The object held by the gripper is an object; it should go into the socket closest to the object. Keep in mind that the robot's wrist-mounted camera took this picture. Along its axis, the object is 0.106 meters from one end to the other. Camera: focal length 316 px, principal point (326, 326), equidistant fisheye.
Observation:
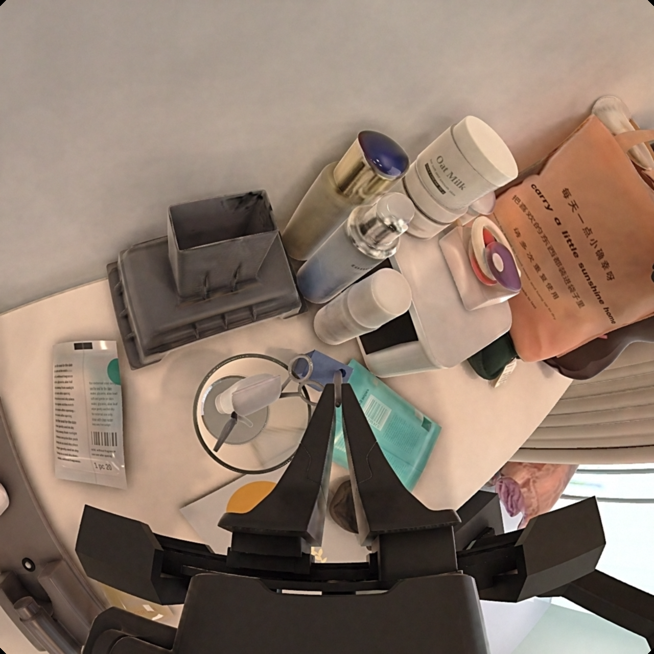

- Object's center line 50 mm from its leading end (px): (338, 384)

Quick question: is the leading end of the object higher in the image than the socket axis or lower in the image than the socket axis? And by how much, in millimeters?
Higher, 0.1 mm

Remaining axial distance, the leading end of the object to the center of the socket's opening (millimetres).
Unclear when looking along the axis: probably 0 to 8 mm. A look from the side would settle it.

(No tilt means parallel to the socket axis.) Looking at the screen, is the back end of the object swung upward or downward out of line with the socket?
downward

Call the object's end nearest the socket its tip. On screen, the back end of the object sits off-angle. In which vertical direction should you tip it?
Up
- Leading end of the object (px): (338, 373)
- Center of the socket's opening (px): (341, 373)
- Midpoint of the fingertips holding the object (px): (337, 388)
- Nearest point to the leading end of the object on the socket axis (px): (342, 373)
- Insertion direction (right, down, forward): [-0.03, 0.09, 1.00]

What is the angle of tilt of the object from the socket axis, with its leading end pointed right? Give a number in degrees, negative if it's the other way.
4
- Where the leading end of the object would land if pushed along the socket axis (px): (337, 373)
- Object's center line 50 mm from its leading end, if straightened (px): (343, 378)
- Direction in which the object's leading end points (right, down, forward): [0.03, 0.01, 1.00]
